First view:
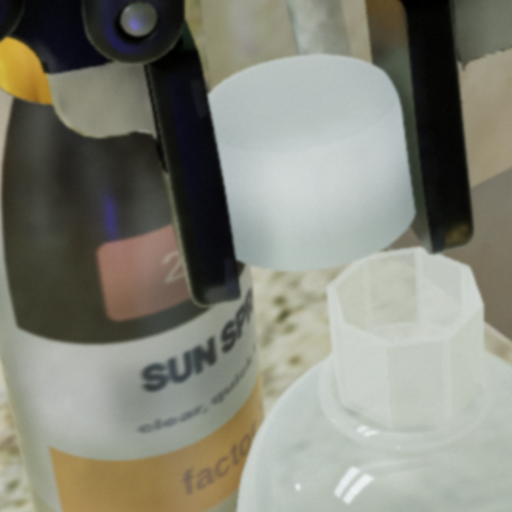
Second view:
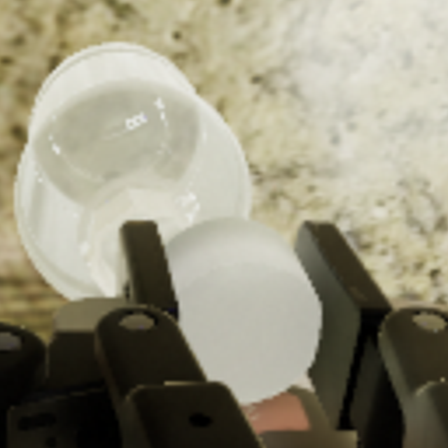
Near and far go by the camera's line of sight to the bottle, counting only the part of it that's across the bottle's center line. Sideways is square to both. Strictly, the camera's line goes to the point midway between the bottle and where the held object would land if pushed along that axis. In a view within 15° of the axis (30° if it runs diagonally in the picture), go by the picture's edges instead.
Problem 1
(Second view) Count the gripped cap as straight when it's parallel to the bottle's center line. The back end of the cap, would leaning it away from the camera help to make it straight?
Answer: No

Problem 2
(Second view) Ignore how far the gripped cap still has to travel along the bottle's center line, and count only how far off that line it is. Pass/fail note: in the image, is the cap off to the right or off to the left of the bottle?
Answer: Off to the right

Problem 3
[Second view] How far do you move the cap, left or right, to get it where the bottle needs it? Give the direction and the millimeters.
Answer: 12 mm left
